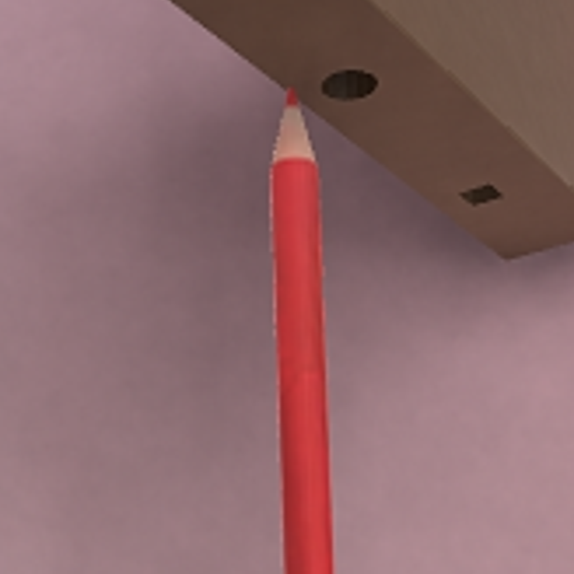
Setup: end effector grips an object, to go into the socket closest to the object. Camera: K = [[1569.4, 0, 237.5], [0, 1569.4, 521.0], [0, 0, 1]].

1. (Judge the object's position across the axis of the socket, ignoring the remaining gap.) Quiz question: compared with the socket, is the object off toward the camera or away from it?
Toward it
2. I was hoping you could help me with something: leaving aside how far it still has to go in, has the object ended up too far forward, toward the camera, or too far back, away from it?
forward
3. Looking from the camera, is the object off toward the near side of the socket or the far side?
Near side
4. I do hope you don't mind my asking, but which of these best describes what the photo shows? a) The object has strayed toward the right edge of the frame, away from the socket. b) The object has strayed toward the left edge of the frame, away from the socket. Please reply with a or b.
b
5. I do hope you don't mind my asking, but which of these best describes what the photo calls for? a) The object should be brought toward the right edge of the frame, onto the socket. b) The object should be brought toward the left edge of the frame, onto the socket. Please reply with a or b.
a
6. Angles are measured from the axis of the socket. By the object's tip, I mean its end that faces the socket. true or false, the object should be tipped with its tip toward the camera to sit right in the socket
false
